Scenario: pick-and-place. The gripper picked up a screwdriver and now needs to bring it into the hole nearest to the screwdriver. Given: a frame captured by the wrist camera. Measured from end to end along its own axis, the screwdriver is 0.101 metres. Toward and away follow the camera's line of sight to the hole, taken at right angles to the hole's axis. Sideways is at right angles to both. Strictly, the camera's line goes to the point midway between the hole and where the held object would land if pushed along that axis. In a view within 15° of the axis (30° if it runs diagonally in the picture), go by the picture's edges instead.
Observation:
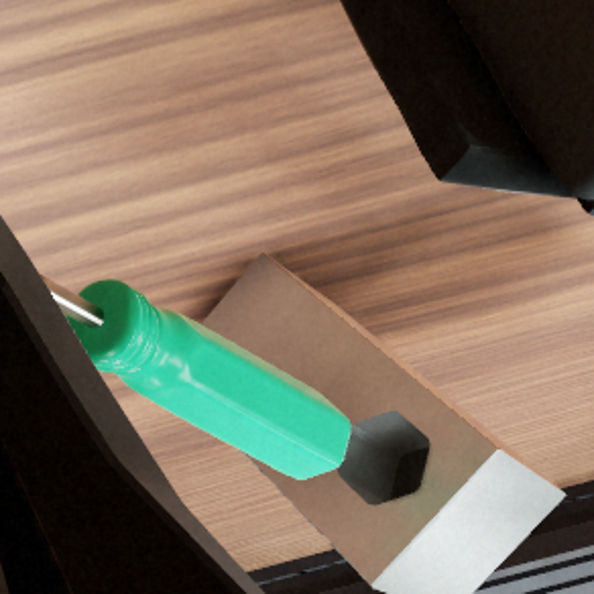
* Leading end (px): (318, 441)
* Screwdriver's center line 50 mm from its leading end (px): (104, 322)
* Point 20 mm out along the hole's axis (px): (321, 423)
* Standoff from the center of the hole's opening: 21.4 mm
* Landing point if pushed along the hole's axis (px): (385, 477)
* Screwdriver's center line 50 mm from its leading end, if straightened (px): (103, 326)
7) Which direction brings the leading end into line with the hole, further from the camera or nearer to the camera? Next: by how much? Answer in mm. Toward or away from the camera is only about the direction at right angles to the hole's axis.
Further, 1.7 mm
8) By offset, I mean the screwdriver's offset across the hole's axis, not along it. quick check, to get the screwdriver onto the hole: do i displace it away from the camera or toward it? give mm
away from the camera, 1.7 mm
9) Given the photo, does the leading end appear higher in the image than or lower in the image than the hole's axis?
Lower
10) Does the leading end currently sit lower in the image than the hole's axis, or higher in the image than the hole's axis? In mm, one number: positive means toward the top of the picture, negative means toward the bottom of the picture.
-2.4
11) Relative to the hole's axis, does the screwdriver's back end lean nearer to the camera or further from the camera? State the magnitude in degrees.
0°
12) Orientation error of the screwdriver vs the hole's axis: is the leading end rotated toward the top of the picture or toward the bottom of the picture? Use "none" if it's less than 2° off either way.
none
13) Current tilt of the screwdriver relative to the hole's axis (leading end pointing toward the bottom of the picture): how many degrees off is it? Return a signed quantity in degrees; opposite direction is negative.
0
